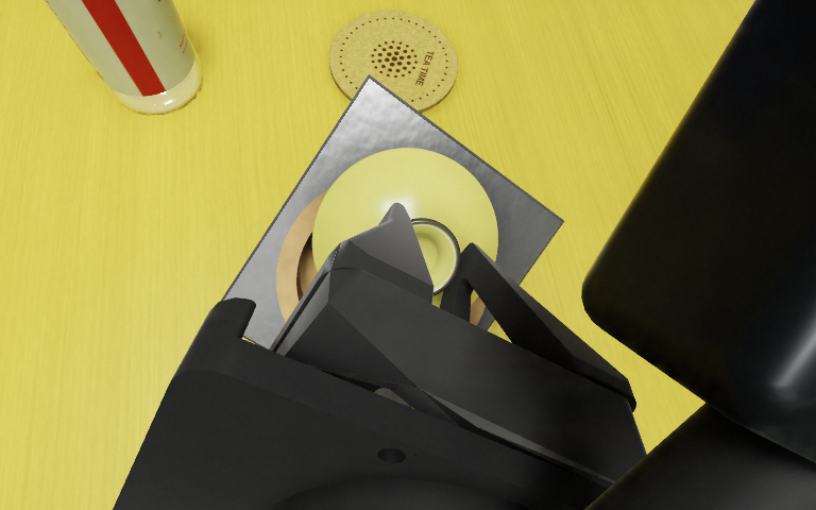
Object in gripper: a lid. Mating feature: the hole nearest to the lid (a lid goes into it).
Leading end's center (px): (407, 243)
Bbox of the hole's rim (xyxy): [296, 193, 471, 364]
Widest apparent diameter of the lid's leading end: 187 px
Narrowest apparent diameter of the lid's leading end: 181 px
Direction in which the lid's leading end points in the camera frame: [-0.15, -0.19, 0.97]
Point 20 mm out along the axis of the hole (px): (392, 293)
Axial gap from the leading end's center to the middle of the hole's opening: 12.6 mm
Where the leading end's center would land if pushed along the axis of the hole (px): (402, 238)
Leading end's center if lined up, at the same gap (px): (390, 289)
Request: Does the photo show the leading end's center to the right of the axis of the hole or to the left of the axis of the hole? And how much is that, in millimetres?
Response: Right, 7.1 mm
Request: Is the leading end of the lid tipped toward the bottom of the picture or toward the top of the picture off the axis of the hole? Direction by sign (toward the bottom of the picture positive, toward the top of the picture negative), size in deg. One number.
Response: 0
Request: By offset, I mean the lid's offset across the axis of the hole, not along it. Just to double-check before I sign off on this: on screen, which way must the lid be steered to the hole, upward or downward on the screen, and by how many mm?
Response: Downward, 18.9 mm
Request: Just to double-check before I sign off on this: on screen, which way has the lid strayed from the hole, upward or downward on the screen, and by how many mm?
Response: Upward, 18.9 mm
